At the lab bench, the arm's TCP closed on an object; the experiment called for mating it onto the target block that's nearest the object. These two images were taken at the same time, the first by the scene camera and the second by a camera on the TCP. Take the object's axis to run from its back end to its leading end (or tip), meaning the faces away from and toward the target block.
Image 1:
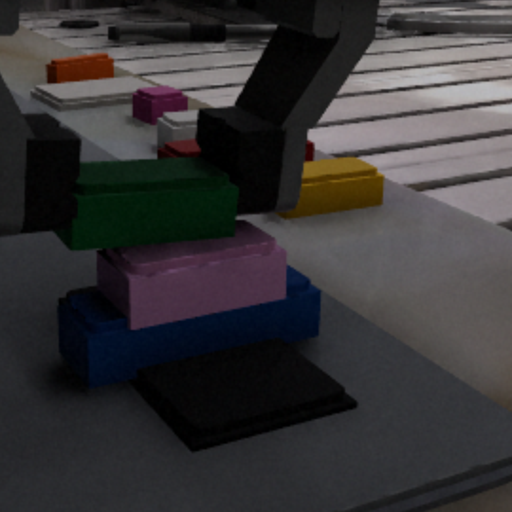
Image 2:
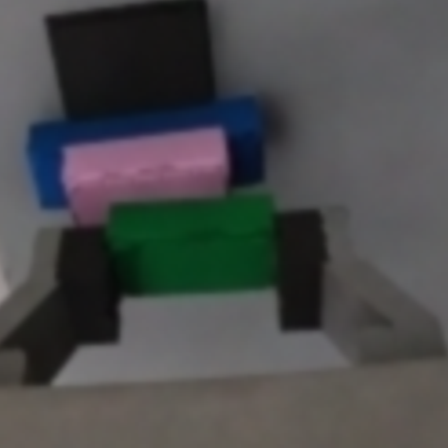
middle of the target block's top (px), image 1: x=191, y=240
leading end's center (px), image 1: x=139, y=229
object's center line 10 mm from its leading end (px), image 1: x=142, y=177
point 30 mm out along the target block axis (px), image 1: x=193, y=80
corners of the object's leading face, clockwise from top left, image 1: x=44, y=221, x=199, y=210, x=234, y=236, x=70, y=251
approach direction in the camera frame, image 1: [-0.01, 0.94, 0.33]
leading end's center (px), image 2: x=193, y=228
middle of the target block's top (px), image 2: x=150, y=205
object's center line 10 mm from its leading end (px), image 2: x=194, y=264
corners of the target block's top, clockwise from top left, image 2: x=68, y=187, x=223, y=168, x=228, y=222, x=81, y=240
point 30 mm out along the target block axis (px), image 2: x=157, y=321
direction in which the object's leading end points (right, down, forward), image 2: [0.00, -0.61, 0.80]
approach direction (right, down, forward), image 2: [-0.06, -0.62, 0.78]
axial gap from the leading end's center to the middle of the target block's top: 1.4 mm
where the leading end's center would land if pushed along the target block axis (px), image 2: x=193, y=224
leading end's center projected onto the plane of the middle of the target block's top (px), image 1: x=139, y=236
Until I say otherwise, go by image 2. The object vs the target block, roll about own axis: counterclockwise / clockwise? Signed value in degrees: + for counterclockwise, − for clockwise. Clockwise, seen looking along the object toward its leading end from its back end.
-2
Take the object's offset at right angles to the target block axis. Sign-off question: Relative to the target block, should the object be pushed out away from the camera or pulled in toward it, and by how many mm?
In toward the camera, 6.0 mm
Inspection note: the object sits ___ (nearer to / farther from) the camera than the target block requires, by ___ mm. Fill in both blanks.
Farther from, 6.0 mm
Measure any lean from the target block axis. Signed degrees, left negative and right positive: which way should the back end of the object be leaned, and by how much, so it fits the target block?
+4°
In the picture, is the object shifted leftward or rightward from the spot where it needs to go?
It's shifted rightward.
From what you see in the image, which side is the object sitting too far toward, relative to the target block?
The right
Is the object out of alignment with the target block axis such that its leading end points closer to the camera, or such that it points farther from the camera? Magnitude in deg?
1° farther
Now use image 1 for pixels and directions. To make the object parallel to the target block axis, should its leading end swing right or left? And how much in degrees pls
4° right
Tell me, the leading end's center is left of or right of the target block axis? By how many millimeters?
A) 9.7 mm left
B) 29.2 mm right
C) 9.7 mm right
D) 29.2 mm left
A
